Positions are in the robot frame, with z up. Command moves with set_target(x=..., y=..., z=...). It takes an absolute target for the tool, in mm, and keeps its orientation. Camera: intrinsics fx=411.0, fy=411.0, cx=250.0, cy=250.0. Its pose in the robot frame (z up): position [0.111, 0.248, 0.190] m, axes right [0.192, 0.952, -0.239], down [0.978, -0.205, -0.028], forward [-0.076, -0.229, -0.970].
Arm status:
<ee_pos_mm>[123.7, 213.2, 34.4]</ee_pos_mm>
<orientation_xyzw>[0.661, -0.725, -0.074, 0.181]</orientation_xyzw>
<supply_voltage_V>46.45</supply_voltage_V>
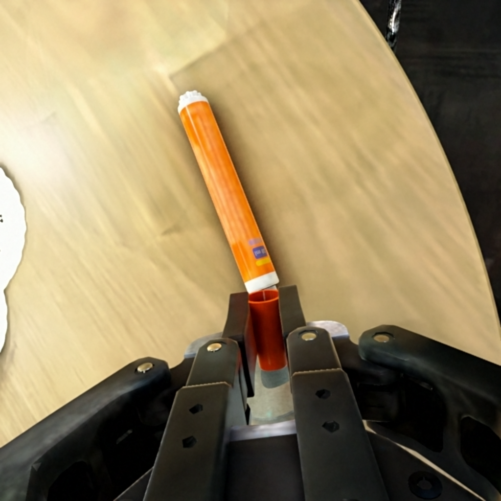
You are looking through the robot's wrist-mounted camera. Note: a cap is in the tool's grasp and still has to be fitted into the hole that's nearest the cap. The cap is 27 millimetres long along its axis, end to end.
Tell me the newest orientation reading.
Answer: [0.661, -0.725, -0.074, 0.181]
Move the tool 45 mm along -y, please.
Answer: set_target(x=123.7, y=168.2, z=34.4)
